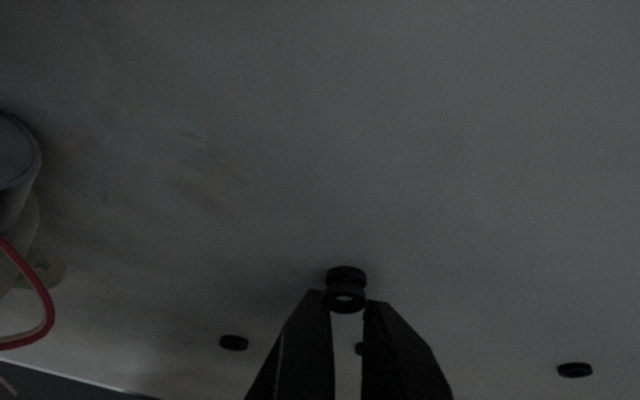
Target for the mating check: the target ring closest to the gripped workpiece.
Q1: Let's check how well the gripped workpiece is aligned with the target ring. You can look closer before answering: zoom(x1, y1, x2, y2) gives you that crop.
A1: zoom(280, 230, 380, 330)
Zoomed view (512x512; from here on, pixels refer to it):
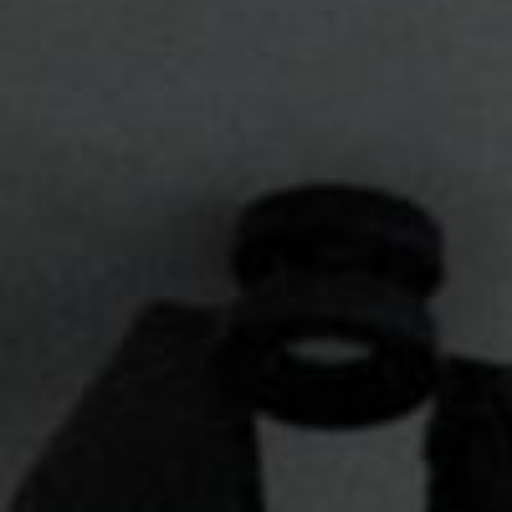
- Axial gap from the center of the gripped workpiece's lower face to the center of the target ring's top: 3.3 mm
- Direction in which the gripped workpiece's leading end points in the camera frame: [0.06, -0.71, 0.71]
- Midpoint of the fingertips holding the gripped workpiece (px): x=314, y=346
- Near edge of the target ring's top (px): x=338, y=223
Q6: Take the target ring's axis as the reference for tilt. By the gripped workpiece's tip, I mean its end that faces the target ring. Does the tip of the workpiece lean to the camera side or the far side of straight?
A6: It leans to the far side, by 7°.
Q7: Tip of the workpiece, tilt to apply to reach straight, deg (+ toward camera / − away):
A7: 7°
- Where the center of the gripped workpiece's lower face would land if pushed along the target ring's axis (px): x=332, y=259
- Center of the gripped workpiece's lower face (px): x=329, y=330
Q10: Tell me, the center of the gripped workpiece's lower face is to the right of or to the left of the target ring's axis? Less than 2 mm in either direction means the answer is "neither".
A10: neither
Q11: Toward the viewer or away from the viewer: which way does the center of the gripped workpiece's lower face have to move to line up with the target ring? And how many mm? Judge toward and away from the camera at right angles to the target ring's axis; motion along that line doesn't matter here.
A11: Away, 1.6 mm
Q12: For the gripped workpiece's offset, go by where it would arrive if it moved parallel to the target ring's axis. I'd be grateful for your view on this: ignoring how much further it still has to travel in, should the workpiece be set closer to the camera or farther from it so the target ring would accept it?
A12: farther
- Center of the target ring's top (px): x=336, y=276
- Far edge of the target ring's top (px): x=333, y=324
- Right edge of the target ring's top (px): x=445, y=282
